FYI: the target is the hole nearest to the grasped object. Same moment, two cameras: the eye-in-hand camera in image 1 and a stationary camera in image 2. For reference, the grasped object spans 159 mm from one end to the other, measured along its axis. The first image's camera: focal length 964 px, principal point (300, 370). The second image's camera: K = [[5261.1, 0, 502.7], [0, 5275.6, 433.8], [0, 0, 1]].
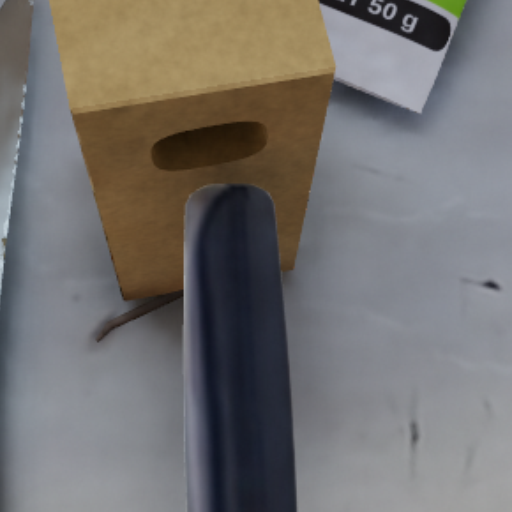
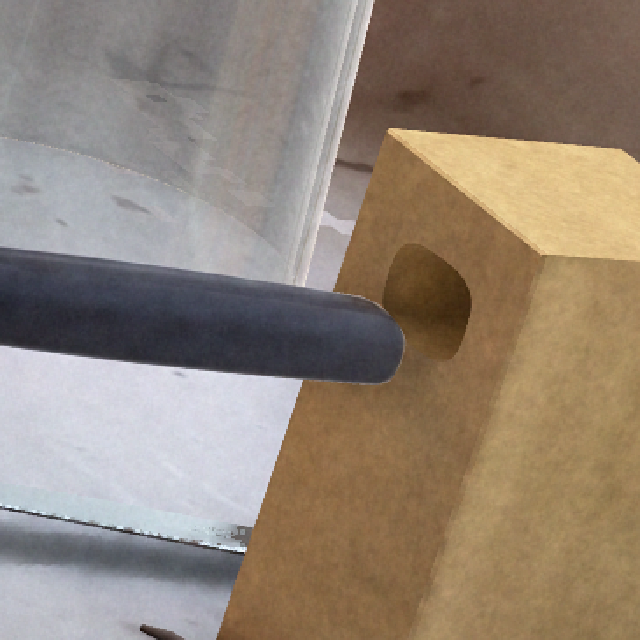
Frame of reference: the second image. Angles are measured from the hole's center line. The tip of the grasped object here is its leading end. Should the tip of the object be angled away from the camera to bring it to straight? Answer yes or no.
yes
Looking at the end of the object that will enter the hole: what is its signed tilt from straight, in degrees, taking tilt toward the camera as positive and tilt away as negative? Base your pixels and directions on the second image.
10°
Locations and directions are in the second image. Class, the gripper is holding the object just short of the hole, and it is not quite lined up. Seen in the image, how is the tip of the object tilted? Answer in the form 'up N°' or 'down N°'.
down 3°
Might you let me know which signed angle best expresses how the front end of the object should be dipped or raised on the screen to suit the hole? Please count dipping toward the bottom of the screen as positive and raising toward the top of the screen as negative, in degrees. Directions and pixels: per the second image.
-3°
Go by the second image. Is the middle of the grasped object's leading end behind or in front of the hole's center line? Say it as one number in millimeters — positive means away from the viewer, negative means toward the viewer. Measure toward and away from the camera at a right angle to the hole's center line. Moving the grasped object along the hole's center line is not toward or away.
0.2
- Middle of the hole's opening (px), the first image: (209, 146)
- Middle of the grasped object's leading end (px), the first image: (229, 187)
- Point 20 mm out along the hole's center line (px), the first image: (241, 283)
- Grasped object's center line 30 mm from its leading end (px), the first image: (237, 399)
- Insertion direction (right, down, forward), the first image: [-0.23, -0.94, 0.24]
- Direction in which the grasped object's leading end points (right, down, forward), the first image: [-0.05, -0.97, 0.24]
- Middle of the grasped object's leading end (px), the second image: (393, 343)
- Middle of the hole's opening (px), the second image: (426, 302)
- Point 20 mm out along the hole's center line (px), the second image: (282, 292)
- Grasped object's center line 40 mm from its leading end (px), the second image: (66, 306)
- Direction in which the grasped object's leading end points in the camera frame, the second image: [0.87, 0.09, 0.48]
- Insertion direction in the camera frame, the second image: [0.78, 0.04, 0.62]
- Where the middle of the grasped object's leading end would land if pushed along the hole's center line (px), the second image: (422, 345)
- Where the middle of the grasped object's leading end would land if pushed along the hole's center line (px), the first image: (223, 160)
